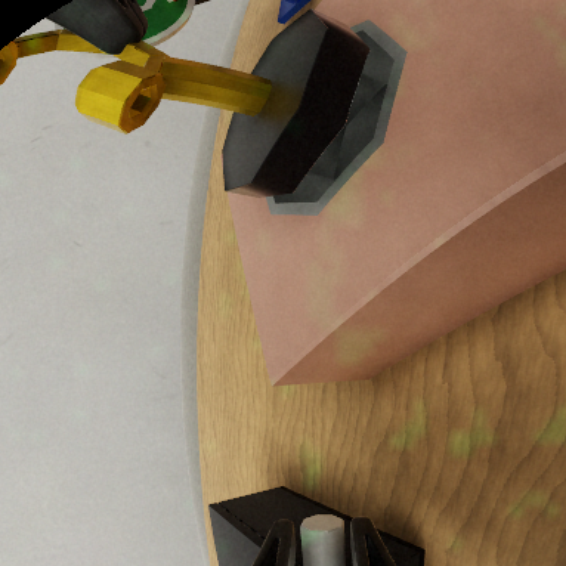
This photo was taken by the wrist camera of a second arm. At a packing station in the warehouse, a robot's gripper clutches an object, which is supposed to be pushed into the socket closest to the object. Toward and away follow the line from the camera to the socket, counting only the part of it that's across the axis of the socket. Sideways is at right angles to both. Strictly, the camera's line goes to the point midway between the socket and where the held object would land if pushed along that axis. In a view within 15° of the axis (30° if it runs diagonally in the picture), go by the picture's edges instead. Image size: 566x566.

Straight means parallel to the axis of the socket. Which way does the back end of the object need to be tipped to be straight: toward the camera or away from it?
The back end needs to be tipped toward the camera.
